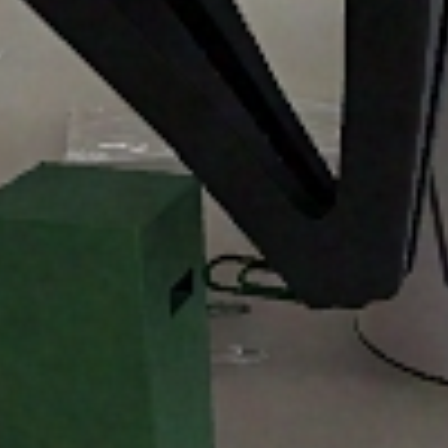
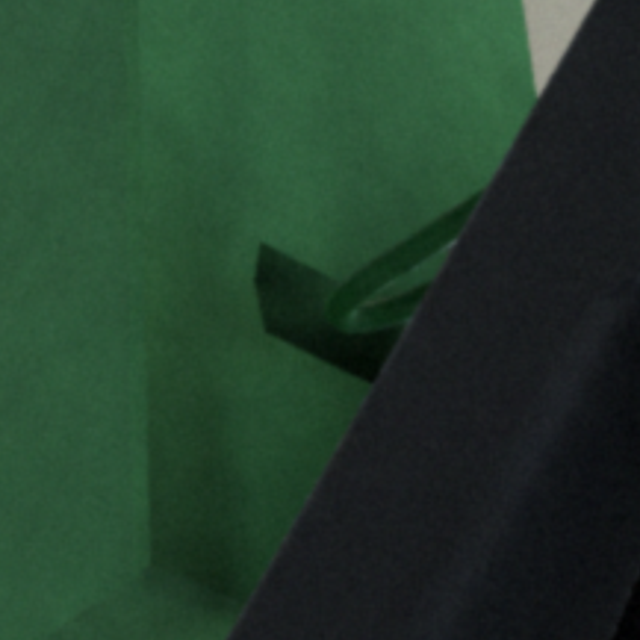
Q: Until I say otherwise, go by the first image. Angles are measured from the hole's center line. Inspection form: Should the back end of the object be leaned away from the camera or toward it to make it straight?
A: The back end should be leaned 2° away from the camera.

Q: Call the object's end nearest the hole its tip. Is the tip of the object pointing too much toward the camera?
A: No

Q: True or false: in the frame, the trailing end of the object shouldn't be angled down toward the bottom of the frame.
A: True

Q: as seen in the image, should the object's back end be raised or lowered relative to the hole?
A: it should be raised.

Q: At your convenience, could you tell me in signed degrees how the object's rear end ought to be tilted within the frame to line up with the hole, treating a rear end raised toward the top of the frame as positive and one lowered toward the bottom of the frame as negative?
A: +2°

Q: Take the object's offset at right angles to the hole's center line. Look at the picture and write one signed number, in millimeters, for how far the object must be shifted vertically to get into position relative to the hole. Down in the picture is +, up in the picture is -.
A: +4 mm

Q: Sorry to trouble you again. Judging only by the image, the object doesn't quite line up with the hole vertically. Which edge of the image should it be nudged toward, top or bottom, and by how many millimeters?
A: Bottom, 4 mm

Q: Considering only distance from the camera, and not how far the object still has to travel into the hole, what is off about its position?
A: It is too far from the camera

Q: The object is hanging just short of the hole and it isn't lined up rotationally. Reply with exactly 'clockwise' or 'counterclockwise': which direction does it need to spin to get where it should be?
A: clockwise

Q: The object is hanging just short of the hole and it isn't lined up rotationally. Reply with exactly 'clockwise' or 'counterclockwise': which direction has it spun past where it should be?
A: counterclockwise
